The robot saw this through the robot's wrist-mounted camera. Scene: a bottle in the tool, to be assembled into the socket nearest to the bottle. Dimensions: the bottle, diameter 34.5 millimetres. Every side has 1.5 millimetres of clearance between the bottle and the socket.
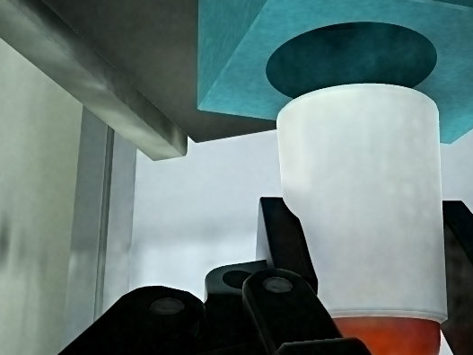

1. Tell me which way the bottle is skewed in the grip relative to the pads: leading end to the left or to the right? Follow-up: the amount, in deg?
0 deg
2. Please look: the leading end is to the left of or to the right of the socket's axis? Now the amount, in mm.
0.5 mm right
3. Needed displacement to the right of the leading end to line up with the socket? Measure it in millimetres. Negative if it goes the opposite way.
-0.5
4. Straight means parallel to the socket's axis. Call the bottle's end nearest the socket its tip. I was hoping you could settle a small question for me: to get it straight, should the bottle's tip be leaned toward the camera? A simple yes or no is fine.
No
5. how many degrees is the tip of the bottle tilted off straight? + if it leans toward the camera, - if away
+4°
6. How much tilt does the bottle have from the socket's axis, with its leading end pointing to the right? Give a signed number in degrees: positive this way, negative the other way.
1
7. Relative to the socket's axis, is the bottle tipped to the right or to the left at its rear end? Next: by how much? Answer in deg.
1 deg left
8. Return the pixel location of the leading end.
(355, 112)
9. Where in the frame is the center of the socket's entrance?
(349, 67)
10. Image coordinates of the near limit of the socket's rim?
(346, 22)
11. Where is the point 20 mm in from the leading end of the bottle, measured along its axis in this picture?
(360, 200)
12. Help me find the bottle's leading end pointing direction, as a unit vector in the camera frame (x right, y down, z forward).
[0.02, -0.94, 0.33]
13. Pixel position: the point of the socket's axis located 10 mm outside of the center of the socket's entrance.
(352, 107)
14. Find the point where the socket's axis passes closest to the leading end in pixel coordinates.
(353, 111)
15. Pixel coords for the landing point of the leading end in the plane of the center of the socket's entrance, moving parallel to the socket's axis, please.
(352, 68)
